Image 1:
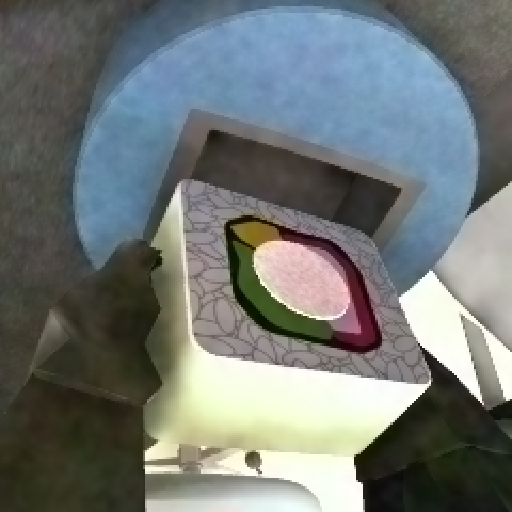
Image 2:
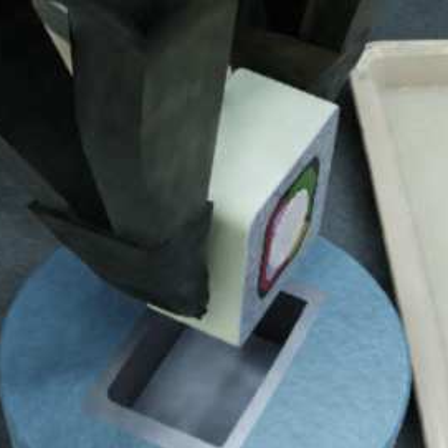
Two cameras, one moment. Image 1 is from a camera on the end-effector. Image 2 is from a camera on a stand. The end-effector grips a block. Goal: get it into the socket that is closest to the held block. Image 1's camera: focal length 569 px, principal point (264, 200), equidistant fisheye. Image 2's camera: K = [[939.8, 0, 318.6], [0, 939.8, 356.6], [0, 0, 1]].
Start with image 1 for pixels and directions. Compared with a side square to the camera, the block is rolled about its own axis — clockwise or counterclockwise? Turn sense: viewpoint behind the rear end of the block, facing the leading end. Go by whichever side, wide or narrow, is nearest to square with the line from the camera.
Clockwise

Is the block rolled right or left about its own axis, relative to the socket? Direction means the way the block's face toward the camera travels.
Right

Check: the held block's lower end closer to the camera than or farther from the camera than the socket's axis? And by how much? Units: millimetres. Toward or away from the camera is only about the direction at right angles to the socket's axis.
5.4 mm closer

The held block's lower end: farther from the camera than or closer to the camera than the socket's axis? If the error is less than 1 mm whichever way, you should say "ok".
Closer

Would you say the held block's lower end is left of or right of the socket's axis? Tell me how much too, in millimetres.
7.5 mm left

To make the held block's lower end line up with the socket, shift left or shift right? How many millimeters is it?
7.5 mm right

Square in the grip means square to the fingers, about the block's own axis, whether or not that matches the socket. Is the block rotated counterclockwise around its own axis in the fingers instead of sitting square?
Yes

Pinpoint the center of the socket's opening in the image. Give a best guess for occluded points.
(286, 212)

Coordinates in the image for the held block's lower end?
(255, 249)

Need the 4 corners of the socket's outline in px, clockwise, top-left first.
(211, 127), (404, 186), (344, 278), (165, 238)

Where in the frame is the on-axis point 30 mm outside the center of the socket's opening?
(318, 322)

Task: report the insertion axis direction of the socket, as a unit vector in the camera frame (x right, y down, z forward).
[-0.15, -0.59, 0.79]

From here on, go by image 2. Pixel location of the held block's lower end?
(234, 271)

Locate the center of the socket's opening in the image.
(210, 346)

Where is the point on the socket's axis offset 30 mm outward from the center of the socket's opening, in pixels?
(215, 247)

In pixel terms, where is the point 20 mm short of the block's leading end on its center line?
(240, 199)

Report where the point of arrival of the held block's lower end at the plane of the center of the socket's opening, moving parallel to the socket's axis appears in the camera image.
(230, 316)

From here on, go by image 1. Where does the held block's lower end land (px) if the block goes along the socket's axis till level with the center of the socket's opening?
(245, 201)
